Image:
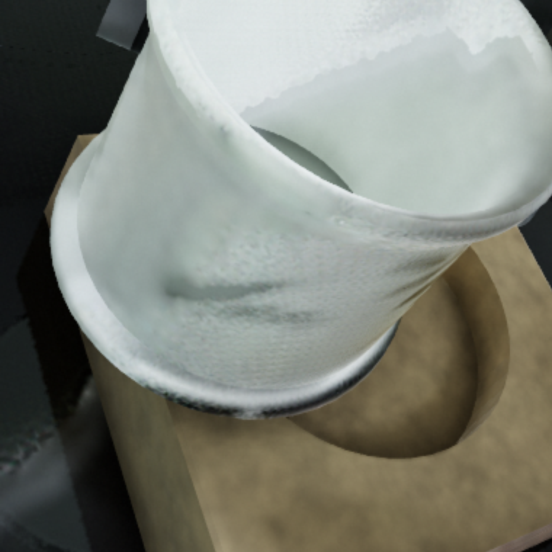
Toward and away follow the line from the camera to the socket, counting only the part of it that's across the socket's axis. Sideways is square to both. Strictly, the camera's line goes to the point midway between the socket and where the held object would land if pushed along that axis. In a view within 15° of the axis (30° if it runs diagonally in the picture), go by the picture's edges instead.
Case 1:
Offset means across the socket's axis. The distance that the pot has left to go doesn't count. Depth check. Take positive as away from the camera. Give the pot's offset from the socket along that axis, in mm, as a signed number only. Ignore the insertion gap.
-17

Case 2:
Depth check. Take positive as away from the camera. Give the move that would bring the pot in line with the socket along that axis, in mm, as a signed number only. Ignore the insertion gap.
+17

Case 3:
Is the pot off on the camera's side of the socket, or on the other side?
the camera's side

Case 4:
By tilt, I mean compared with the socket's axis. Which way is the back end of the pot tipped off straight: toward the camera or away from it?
The back end is tipped toward the camera.

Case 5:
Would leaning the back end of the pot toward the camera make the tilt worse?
Yes

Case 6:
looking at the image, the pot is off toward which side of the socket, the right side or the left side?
the left side

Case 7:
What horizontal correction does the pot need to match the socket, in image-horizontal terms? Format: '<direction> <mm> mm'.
right 26 mm
